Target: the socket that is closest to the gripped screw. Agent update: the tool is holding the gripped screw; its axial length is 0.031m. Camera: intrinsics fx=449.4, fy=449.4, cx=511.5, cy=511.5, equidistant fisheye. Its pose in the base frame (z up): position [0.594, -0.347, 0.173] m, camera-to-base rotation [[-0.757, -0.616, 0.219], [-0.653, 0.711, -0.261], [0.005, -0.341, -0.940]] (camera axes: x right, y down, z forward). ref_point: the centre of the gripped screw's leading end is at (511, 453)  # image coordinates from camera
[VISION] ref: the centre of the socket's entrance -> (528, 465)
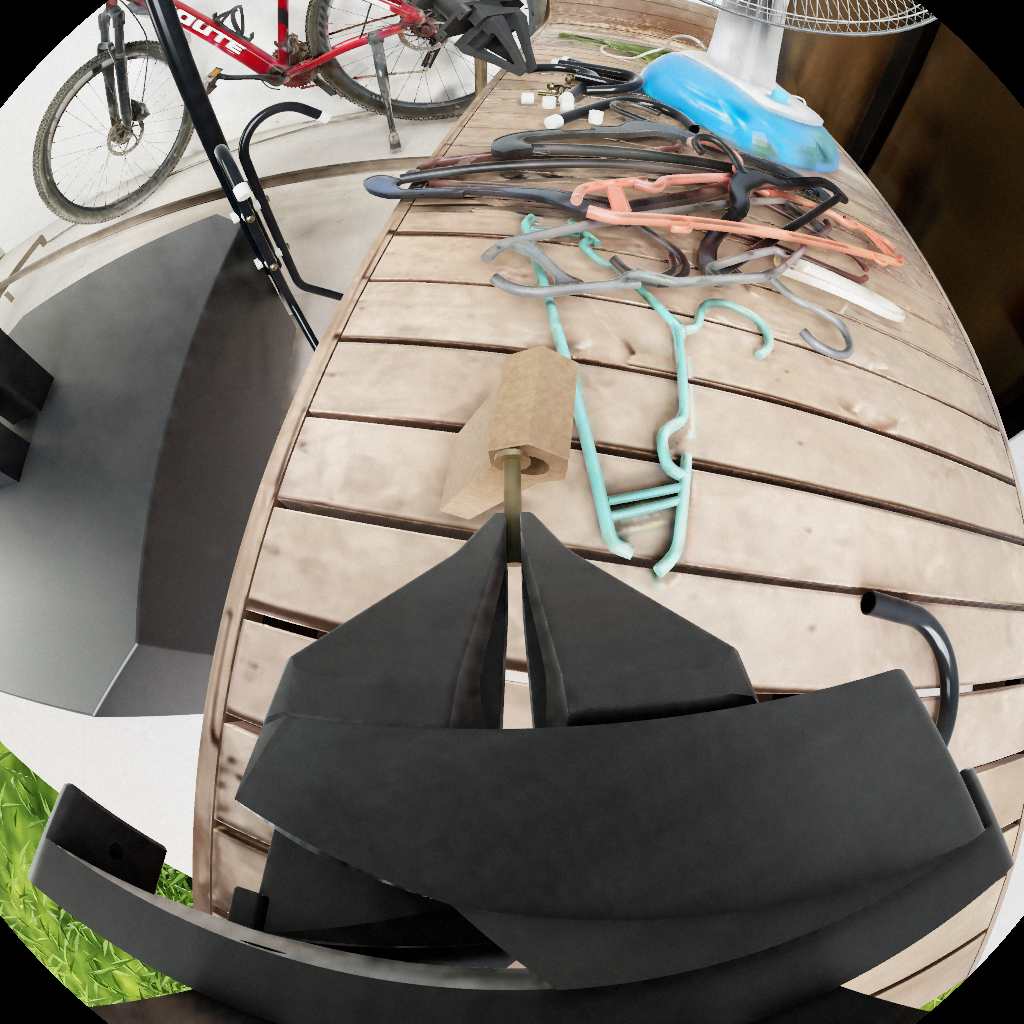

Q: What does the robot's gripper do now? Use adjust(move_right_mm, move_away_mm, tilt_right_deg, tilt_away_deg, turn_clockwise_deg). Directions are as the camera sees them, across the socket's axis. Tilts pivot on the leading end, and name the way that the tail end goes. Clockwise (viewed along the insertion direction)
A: adjust(5.1, 7.5, -9, 1, 0)
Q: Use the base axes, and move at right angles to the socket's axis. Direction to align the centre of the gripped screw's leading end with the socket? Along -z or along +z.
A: -z
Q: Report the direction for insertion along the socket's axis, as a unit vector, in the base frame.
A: [0.54, -0.84, 0.00]
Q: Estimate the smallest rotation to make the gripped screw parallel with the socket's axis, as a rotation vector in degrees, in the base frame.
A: [-1, 0, -9]
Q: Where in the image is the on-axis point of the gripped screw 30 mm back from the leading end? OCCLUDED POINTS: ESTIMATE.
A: (514, 560)
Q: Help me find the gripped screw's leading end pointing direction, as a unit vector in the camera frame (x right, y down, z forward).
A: [-0.02, -0.93, 0.36]
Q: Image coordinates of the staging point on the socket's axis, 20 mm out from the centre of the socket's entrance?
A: (518, 531)
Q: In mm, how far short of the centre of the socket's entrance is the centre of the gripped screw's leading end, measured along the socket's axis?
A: 0.7 mm
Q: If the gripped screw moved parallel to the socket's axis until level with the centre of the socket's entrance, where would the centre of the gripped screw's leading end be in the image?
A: (512, 451)
